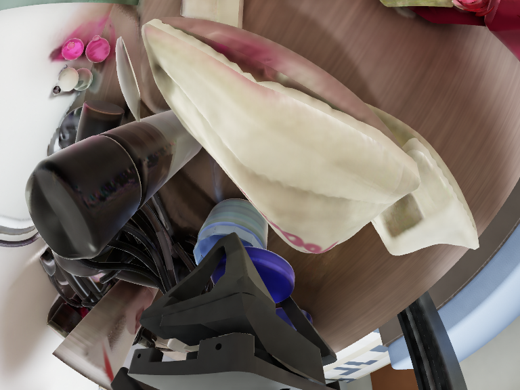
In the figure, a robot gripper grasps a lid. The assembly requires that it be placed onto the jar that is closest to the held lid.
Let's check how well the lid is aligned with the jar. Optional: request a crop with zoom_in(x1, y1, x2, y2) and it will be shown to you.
zoom_in(140, 150, 360, 370)
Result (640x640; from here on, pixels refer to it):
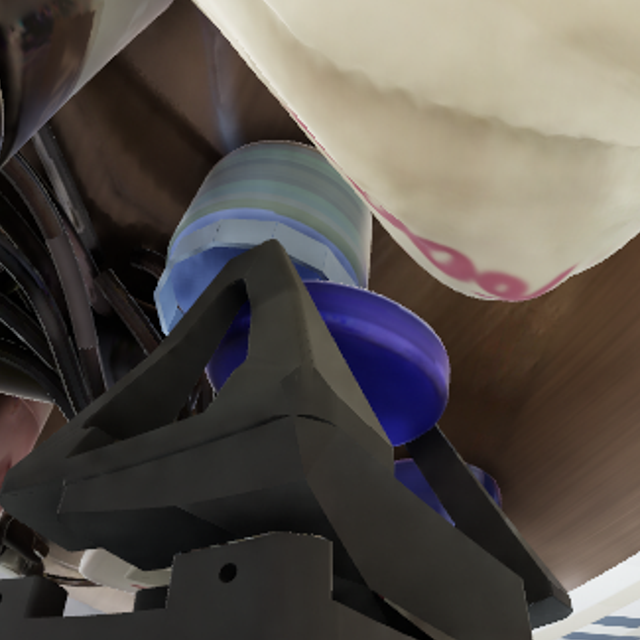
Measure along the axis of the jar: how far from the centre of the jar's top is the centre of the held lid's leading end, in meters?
0.007 m
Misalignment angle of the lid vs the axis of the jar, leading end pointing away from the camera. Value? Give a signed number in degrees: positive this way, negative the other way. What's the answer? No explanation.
-7
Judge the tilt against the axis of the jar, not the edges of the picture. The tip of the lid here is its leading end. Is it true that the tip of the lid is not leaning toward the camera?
No
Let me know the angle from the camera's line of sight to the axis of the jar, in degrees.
46 degrees
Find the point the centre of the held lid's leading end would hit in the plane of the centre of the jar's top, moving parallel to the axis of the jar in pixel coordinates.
(334, 336)
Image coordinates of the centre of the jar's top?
(252, 322)
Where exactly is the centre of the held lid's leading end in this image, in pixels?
(332, 354)
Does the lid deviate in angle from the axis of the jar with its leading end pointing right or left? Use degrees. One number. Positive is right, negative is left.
1
